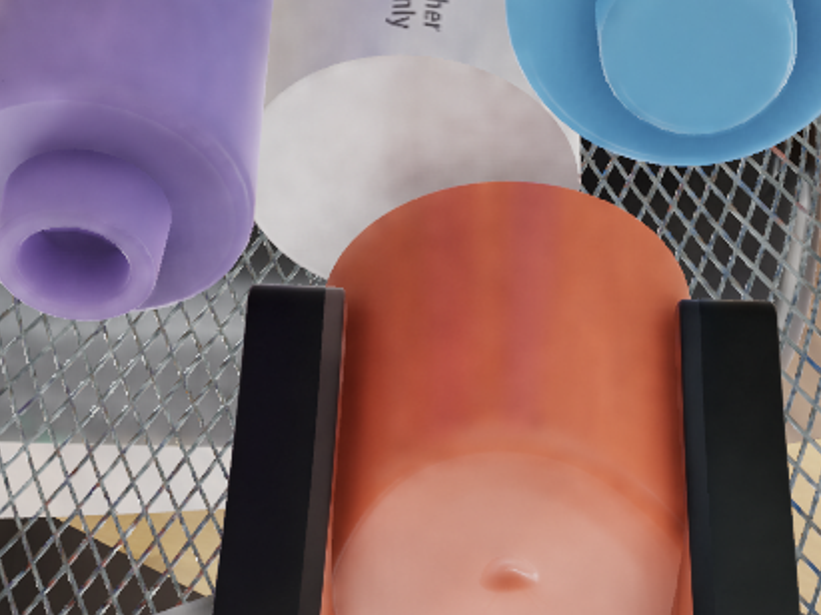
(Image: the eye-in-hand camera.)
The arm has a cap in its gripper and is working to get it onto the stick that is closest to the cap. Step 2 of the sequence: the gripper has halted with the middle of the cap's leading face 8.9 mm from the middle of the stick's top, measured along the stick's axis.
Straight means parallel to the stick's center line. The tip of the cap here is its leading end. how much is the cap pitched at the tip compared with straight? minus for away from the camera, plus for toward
-2°
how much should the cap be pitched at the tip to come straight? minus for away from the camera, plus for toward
+2°
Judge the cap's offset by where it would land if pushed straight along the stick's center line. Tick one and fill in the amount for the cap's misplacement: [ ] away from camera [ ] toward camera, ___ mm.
Away from camera, 4.7 mm
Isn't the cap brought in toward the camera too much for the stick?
No
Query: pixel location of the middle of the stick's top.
x=410, y=185
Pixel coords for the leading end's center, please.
x=506, y=315
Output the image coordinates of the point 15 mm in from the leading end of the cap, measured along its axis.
x=507, y=467
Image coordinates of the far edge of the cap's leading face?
x=497, y=436
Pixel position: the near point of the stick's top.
x=413, y=53
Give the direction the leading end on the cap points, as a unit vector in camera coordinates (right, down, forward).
[-0.01, -0.70, 0.72]
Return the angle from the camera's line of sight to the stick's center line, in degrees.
44
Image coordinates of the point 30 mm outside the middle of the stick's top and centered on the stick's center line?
x=386, y=497
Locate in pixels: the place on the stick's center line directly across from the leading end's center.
x=403, y=268
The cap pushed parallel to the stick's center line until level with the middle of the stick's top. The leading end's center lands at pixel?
x=508, y=232
